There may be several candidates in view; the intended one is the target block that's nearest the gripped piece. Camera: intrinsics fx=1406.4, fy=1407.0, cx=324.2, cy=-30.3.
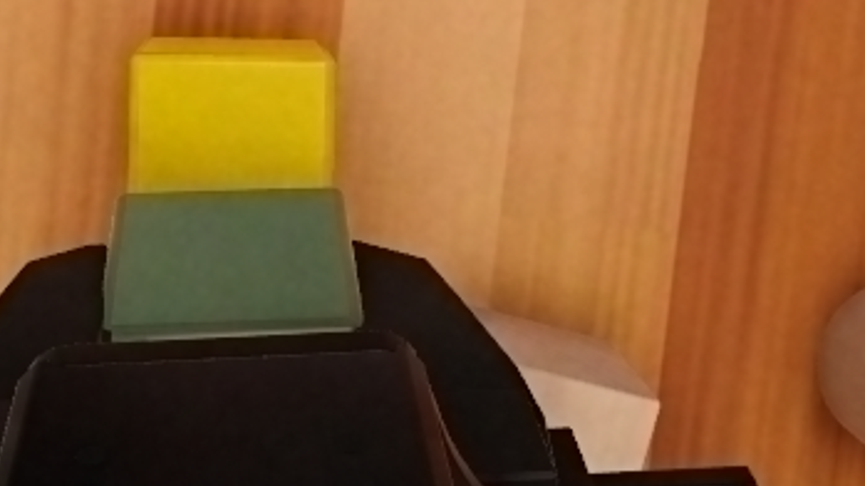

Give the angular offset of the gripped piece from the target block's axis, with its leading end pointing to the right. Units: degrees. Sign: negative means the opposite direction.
-1
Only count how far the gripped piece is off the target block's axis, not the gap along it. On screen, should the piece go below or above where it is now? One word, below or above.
above
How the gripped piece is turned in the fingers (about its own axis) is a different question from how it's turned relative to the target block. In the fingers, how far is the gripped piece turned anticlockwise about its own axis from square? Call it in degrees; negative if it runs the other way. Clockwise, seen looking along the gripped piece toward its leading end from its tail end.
0
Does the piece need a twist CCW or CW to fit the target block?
It needs a 2° twist CW.
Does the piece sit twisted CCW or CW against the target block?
It sits twisted 2° CCW.
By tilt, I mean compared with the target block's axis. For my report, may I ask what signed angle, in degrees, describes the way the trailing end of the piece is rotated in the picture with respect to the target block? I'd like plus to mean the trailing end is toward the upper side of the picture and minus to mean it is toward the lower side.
-20°
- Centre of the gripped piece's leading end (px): (232,281)
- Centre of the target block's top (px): (231,155)
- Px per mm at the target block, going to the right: 7.2
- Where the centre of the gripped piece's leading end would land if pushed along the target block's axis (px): (232,246)
